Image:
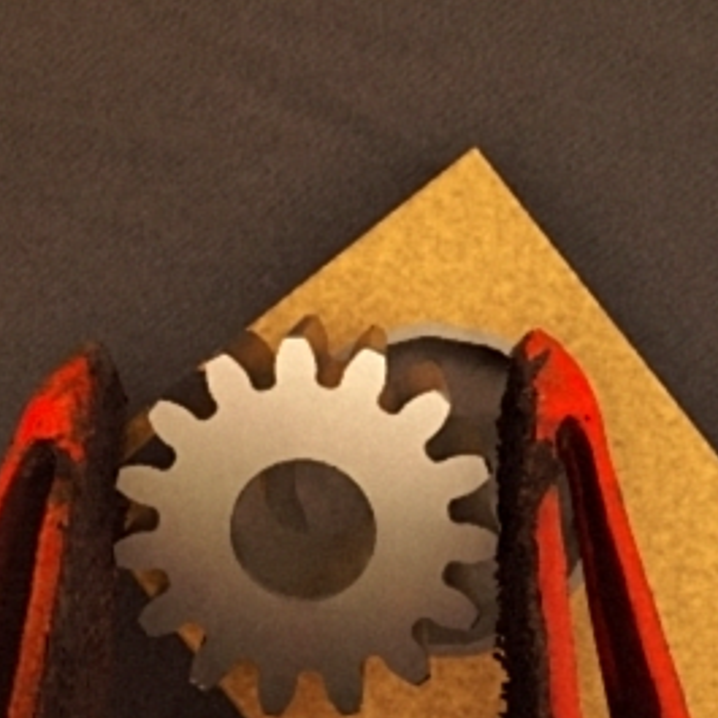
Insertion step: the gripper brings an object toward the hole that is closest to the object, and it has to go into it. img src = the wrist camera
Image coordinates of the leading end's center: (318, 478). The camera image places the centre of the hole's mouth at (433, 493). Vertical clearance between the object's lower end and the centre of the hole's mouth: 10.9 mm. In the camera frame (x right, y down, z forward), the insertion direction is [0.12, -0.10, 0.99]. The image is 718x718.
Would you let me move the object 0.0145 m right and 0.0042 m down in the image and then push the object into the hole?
No. Swing the object's rear end 4 degrees left, pivoting on its leading end. Then make that move, and push it straight in.
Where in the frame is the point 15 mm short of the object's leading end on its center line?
(309, 507)
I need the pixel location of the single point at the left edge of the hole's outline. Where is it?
(277, 488)
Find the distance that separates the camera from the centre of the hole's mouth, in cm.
15.8 cm
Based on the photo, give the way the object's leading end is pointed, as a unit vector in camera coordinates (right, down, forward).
[0.06, -0.09, 0.99]
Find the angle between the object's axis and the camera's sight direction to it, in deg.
13 degrees
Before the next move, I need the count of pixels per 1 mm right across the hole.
7.3
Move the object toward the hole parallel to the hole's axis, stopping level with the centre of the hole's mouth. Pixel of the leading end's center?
(328, 460)
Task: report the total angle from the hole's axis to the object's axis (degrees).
4 degrees
